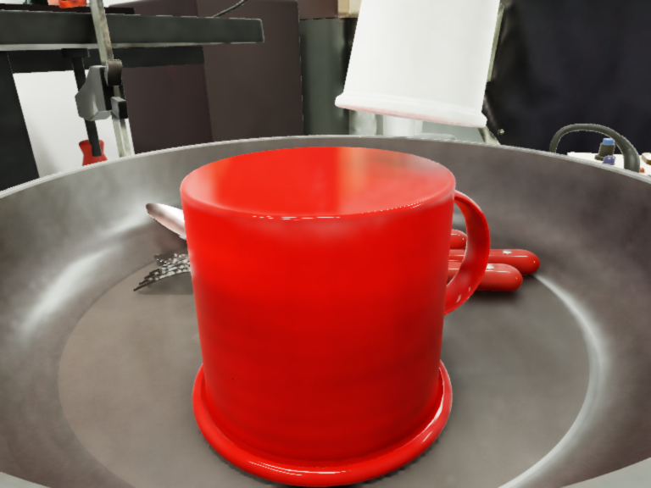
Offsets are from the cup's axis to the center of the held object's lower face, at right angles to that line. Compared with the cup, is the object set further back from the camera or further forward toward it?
Further back
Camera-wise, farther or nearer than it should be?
Farther
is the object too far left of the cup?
no
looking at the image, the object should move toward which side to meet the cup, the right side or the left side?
the left side
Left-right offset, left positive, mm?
-27.5 mm
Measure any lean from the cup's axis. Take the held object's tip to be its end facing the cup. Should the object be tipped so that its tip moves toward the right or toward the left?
Its tip should move toward the right.
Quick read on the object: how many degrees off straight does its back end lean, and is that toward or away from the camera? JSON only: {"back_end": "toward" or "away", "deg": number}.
{"back_end": "away", "deg": 9}
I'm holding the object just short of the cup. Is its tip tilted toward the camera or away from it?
Toward the camera.
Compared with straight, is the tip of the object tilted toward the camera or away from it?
The tip is tilted 9° toward the camera.
